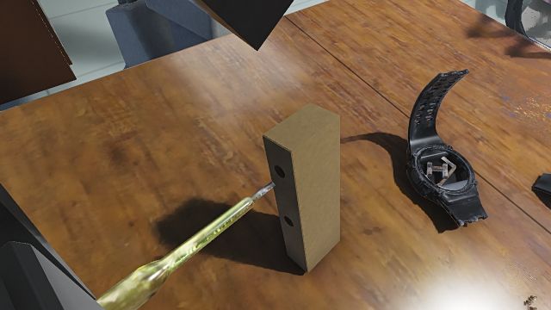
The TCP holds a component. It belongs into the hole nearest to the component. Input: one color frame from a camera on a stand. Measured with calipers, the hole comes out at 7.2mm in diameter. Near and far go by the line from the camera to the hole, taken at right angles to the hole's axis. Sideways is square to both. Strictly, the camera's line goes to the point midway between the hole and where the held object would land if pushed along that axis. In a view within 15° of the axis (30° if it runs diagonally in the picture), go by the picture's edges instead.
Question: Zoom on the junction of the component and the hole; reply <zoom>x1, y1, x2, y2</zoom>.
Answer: <zoom>200, 150, 300, 250</zoom>
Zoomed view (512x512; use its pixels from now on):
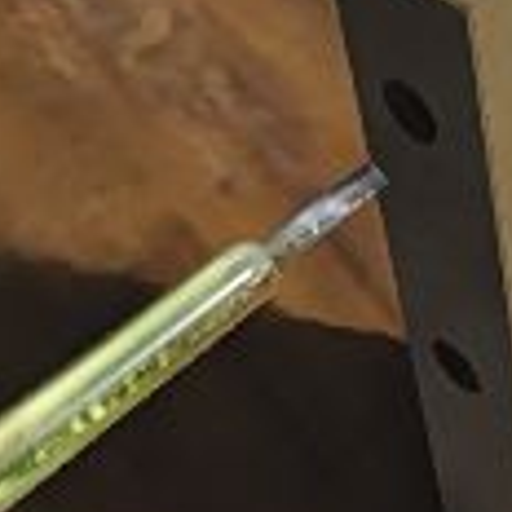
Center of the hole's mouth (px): [409, 111]
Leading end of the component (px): [378, 171]
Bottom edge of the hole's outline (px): [434, 142]
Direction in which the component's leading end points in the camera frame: [0.73, -0.52, 0.45]
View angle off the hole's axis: 65.1°
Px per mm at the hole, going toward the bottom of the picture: 11.1
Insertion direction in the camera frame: [0.72, -0.53, 0.44]
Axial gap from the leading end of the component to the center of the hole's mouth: 3.2 mm
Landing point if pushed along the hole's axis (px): [403, 151]
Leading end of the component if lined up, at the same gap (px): [383, 130]
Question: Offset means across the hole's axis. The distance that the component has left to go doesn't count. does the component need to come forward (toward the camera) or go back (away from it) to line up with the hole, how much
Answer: forward, 6.6 mm
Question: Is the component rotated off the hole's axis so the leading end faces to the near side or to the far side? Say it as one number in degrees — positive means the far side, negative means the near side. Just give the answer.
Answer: 0.7
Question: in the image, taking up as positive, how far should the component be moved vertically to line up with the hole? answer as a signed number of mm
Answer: +2.6 mm
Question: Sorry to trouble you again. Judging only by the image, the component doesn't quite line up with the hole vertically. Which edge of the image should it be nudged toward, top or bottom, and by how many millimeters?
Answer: Top, 2.6 mm
